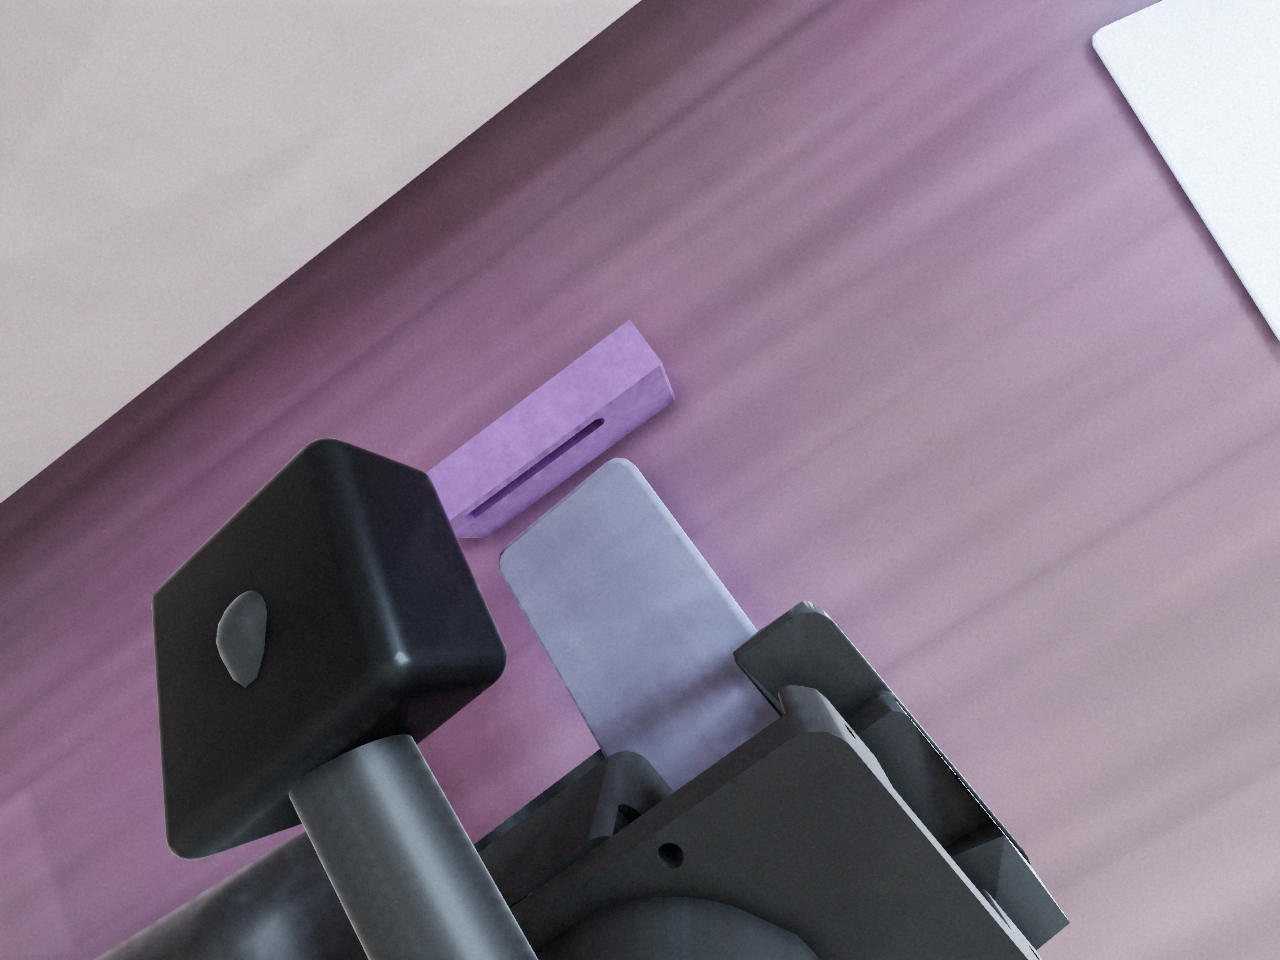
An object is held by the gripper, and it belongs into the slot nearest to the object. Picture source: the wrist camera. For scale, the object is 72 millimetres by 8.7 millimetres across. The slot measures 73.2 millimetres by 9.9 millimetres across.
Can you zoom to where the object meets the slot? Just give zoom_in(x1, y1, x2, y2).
zoom_in(350, 370, 900, 920)
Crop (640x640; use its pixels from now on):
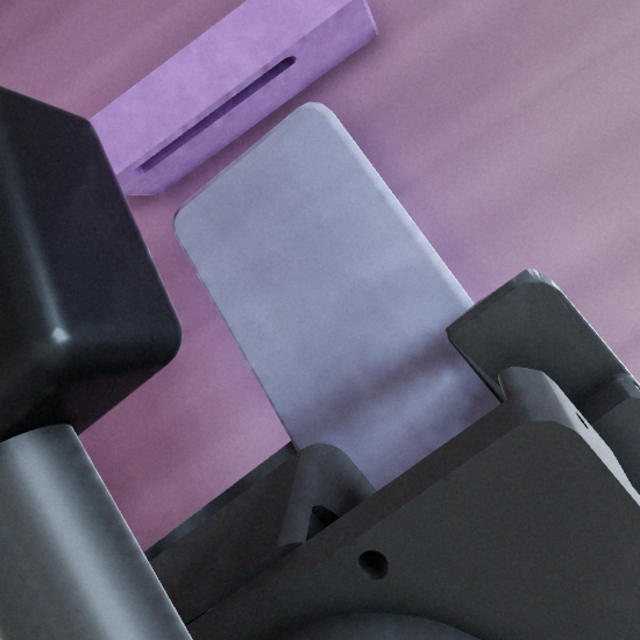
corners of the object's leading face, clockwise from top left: (169, 212), (306, 97), (313, 101), (180, 212)
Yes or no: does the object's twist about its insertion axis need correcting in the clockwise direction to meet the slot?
Yes
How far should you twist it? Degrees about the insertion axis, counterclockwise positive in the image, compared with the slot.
-5
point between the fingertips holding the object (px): (397, 389)
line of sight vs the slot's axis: 71°
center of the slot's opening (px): (213, 116)
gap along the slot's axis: 18.2 mm
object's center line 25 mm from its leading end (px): (277, 214)
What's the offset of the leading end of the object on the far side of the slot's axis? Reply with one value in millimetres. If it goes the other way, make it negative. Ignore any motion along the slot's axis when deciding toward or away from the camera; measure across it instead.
-0.1
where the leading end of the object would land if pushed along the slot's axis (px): (214, 116)
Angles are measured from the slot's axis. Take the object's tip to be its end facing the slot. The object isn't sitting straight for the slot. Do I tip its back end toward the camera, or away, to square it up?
Away
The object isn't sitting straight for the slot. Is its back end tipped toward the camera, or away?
Toward
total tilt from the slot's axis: 7°
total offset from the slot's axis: 0.3 mm
